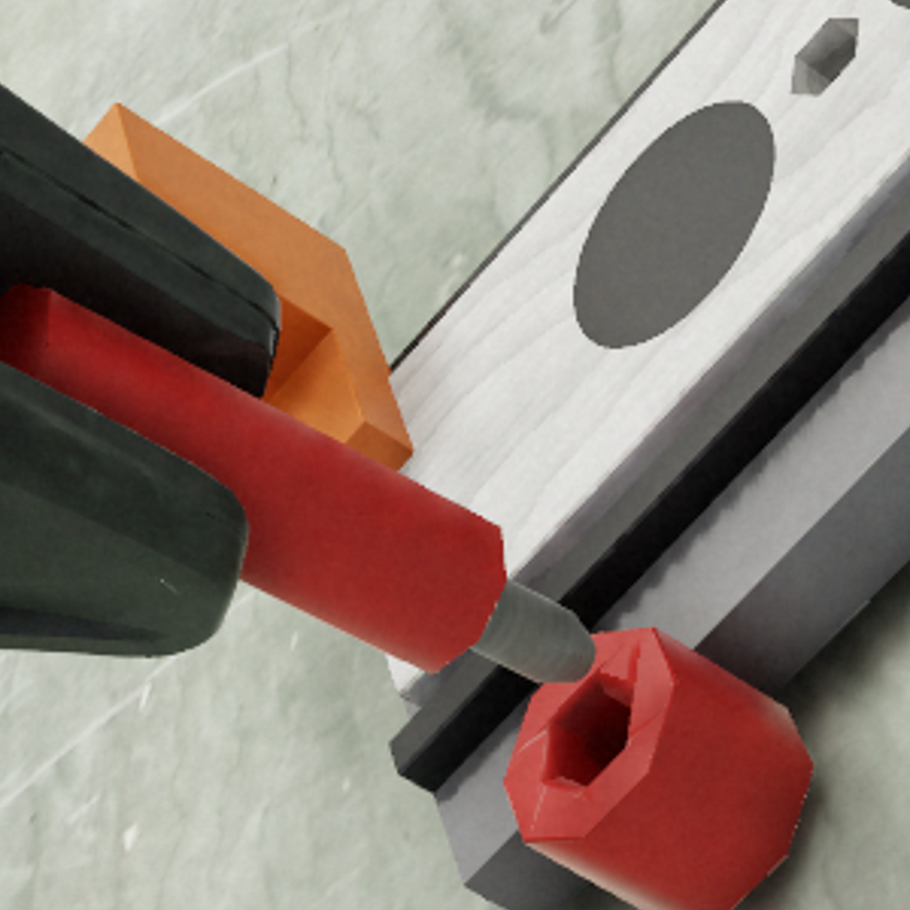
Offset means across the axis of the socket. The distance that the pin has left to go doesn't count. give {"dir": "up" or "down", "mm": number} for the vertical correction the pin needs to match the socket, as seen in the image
{"dir": "down", "mm": 5}

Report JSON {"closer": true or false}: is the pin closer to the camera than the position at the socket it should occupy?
{"closer": true}

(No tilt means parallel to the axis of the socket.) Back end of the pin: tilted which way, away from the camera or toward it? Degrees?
Toward the camera, 3°

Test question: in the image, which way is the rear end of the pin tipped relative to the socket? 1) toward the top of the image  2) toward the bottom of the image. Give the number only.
2

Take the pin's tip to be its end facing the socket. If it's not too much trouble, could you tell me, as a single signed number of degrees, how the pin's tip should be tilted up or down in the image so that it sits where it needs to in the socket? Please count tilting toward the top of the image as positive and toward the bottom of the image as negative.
-3°

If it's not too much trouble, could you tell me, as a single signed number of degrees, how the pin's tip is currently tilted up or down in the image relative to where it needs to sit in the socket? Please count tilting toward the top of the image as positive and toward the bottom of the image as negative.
+3°
